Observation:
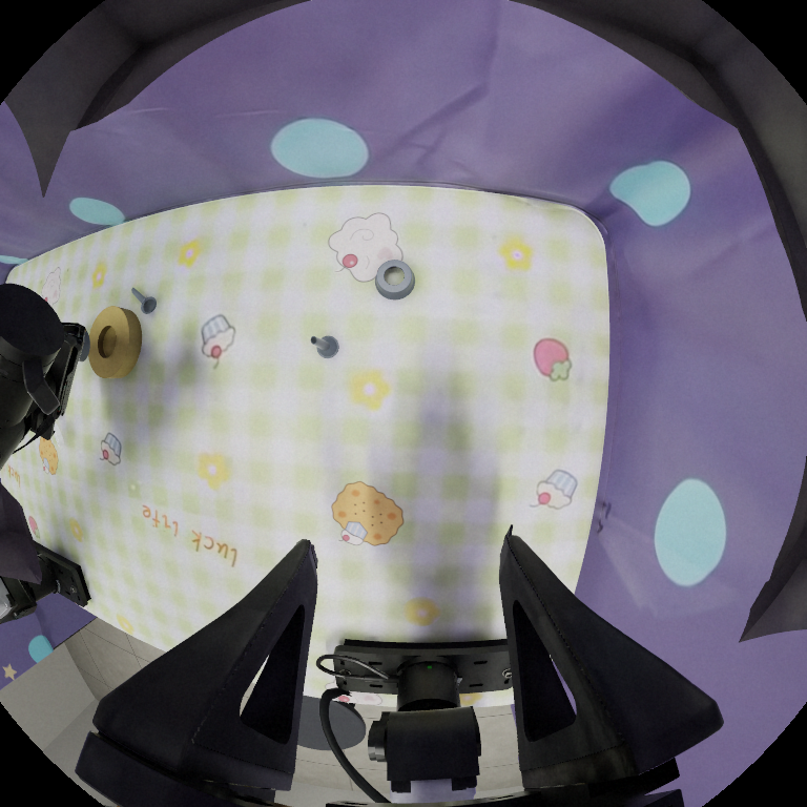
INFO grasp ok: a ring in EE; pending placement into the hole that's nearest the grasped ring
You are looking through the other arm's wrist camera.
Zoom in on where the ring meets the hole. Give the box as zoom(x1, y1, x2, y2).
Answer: zoom(30, 300, 140, 410)
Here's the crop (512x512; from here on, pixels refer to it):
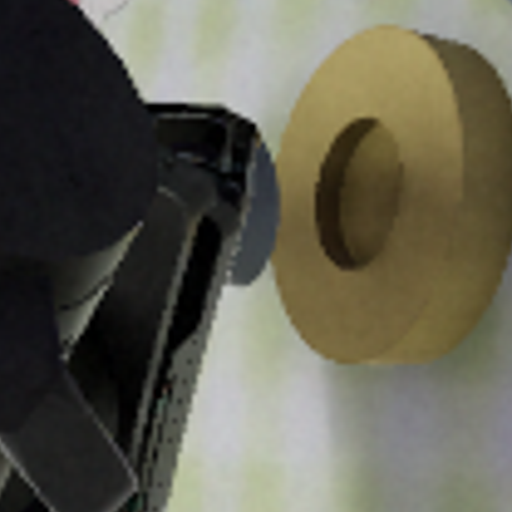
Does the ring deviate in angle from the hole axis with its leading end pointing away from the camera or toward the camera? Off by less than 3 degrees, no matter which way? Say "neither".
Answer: neither
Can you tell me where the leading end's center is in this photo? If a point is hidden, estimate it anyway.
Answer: (241, 207)
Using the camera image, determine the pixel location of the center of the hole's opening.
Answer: (356, 193)
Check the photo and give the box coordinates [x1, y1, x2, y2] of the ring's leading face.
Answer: [204, 128, 280, 287]
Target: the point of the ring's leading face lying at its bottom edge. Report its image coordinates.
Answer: (238, 287)
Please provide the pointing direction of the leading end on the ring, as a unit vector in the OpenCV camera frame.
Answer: [0.06, -0.16, 0.99]
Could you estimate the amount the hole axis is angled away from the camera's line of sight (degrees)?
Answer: 51 degrees
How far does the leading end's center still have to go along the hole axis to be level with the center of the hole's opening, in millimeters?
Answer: 36.2 mm
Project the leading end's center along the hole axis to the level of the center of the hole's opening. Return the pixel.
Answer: (348, 220)
